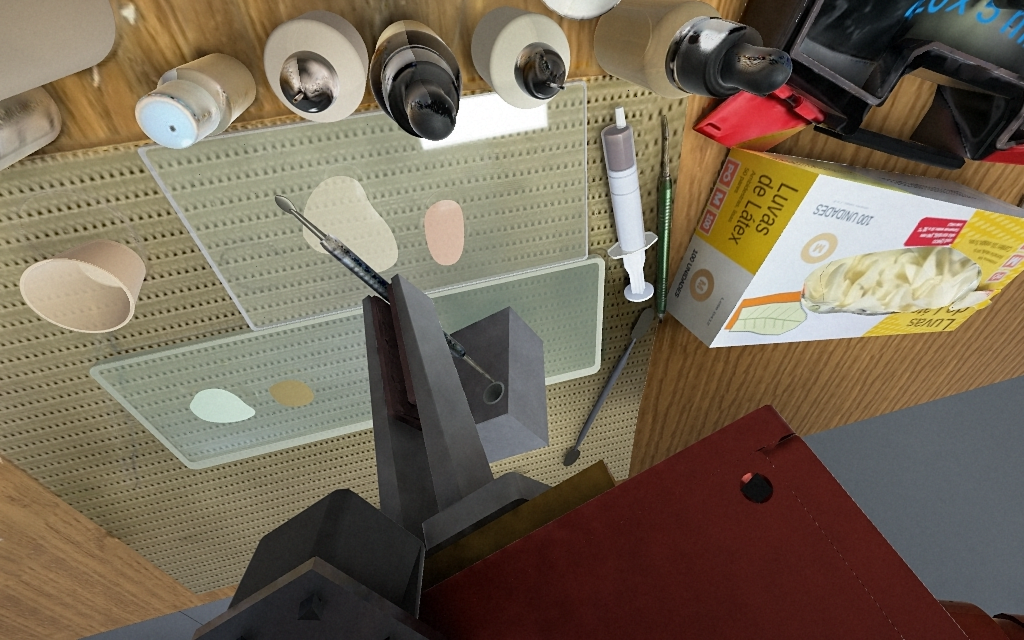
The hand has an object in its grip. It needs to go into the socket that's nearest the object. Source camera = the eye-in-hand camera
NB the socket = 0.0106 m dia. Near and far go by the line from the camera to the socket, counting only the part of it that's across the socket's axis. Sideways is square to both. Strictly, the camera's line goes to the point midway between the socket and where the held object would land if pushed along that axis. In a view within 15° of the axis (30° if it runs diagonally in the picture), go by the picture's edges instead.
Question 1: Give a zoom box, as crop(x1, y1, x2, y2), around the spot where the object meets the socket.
crop(450, 340, 550, 440)
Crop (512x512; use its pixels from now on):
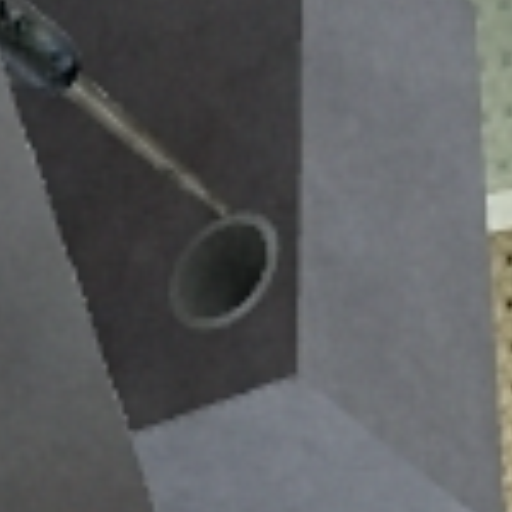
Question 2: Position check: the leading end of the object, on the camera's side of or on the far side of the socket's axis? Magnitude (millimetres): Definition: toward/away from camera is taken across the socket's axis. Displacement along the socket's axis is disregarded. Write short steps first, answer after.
Leading end at [227, 212], socket at [223, 270]
Gap along the axis ≈ 5.6 mm
Pushed straight in, it lands at [260, 241]
Its miss has a component of 11.1 px towards the camera
Scale that way ≈ 6.97 px/mm
Offset = 11.1 / 6.97 = 1.6 mm
Answer: camera's side, 1.6 mm
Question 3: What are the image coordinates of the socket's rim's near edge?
[251, 294]
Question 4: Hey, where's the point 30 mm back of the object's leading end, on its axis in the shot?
[24, 41]
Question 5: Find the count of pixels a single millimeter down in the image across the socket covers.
10.5
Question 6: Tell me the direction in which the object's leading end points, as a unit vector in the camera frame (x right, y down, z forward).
[0.56, 0.58, 0.59]
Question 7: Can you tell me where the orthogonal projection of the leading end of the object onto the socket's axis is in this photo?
[189, 242]
